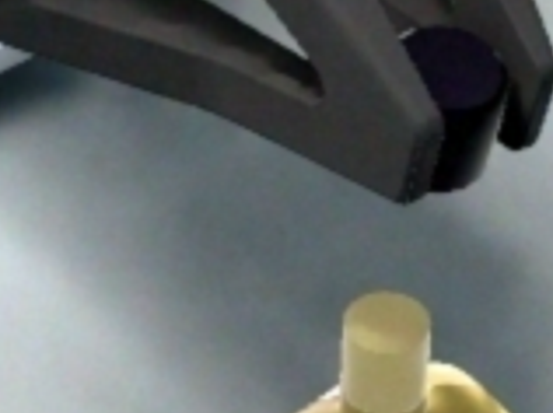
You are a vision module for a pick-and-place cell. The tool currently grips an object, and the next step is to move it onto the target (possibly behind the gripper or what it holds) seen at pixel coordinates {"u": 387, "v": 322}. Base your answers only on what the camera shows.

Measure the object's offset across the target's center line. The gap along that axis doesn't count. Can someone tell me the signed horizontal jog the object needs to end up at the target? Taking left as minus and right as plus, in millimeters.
-4 mm
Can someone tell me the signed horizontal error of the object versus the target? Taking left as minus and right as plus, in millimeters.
+4 mm
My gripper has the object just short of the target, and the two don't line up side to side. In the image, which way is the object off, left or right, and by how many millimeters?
Right, 4 mm
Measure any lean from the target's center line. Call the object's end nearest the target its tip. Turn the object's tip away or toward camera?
toward
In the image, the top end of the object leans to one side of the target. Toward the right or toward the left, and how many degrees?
Toward the right, 6°
